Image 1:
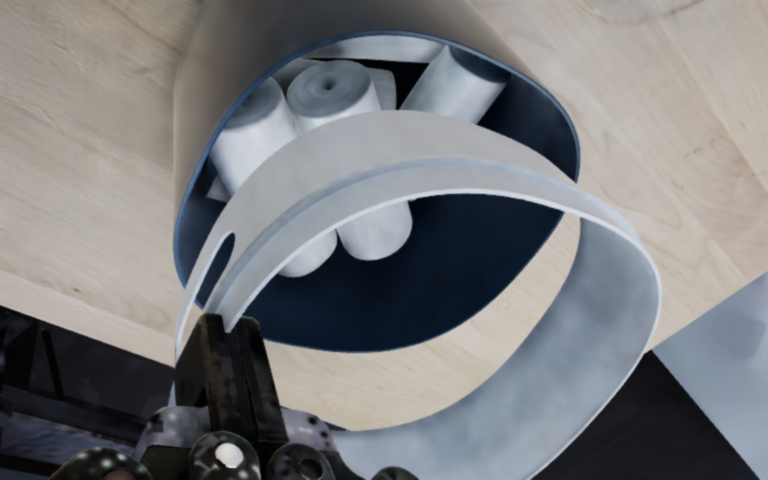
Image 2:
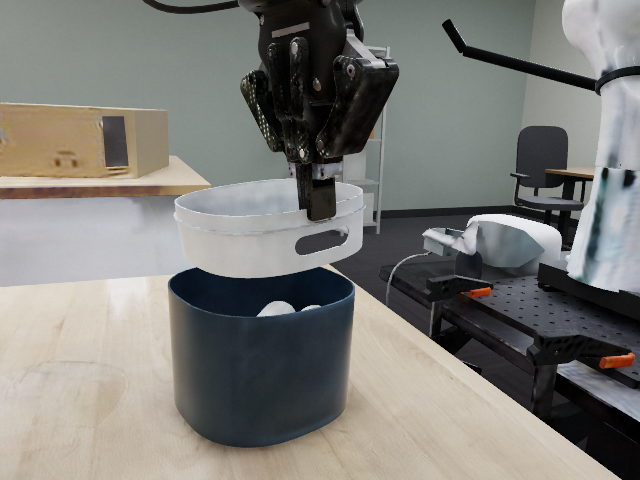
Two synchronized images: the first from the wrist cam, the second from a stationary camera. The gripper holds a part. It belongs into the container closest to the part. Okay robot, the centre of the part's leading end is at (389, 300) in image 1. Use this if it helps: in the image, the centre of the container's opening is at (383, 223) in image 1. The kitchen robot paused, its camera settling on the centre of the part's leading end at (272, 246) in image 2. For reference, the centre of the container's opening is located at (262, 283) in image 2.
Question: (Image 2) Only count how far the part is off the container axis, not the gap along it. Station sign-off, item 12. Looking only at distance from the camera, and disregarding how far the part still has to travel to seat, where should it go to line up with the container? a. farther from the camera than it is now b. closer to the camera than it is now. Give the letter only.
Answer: b
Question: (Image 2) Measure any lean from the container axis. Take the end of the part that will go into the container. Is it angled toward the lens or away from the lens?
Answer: Away from the lens
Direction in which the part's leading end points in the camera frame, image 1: [-0.30, -0.59, 0.75]
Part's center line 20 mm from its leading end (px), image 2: (270, 221)
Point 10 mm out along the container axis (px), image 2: (262, 271)
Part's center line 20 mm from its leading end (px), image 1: (410, 344)
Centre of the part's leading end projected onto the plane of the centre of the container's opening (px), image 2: (272, 281)
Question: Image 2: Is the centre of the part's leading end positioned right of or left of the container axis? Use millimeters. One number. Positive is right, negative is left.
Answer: 8.1
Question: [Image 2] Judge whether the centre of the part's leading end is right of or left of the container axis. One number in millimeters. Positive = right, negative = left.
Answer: 8.1
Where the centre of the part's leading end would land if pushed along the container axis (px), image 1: (369, 242)
